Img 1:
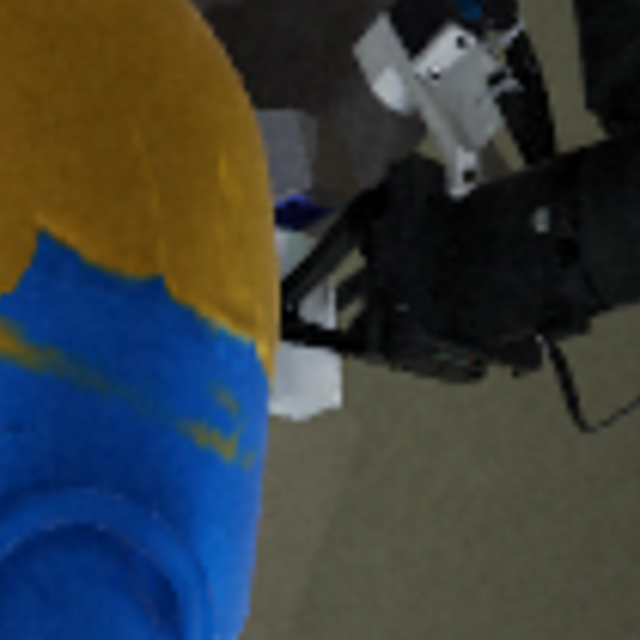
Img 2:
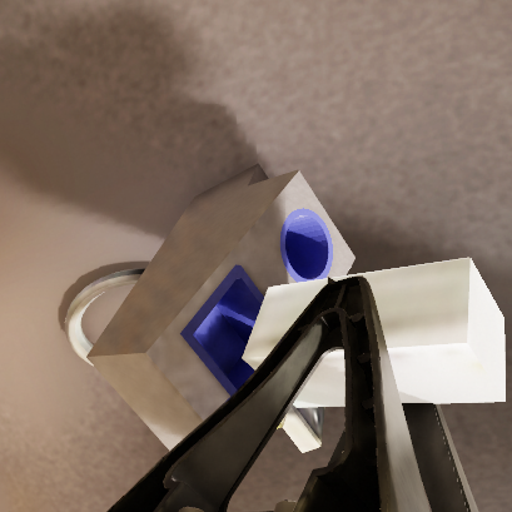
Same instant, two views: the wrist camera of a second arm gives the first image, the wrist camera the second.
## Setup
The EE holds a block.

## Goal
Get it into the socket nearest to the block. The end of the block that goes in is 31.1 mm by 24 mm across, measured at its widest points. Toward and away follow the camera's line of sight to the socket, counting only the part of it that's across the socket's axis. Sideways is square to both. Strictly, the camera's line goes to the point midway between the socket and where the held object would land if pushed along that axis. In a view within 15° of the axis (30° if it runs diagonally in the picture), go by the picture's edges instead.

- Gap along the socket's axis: 12.3 mm
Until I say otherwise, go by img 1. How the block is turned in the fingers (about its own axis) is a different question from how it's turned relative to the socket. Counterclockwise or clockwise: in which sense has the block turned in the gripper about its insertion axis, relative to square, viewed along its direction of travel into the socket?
Counterclockwise
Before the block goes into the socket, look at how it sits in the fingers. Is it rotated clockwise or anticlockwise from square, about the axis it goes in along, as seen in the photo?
It's rotated anticlockwise from square.
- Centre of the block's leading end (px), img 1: (284, 245)
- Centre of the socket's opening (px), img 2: (245, 339)
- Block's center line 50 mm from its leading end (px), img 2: (432, 337)
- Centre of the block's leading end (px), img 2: (282, 345)
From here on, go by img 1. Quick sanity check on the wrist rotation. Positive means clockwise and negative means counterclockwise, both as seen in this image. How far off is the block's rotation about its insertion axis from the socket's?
-13°
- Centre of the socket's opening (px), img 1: (286, 218)
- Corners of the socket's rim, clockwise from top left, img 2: (239, 275), (289, 343), (251, 408), (192, 334)
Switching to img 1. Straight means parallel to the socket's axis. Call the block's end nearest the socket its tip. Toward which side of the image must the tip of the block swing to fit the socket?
Left
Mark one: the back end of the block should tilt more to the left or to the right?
right
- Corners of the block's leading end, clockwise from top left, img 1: (241, 249), (281, 228), (327, 242), (287, 262)
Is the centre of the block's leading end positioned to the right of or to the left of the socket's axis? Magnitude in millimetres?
Left, 3.5 mm
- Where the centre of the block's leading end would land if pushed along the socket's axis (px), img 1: (278, 217)
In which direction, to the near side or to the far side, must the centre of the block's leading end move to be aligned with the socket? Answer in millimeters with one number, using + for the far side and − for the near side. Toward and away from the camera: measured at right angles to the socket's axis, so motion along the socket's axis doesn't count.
4.1
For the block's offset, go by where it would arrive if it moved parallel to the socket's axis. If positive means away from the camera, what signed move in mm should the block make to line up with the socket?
+4.1 mm
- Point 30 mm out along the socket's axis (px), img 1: (301, 287)
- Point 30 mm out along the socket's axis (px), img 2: (314, 334)
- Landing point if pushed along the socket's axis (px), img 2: (256, 347)
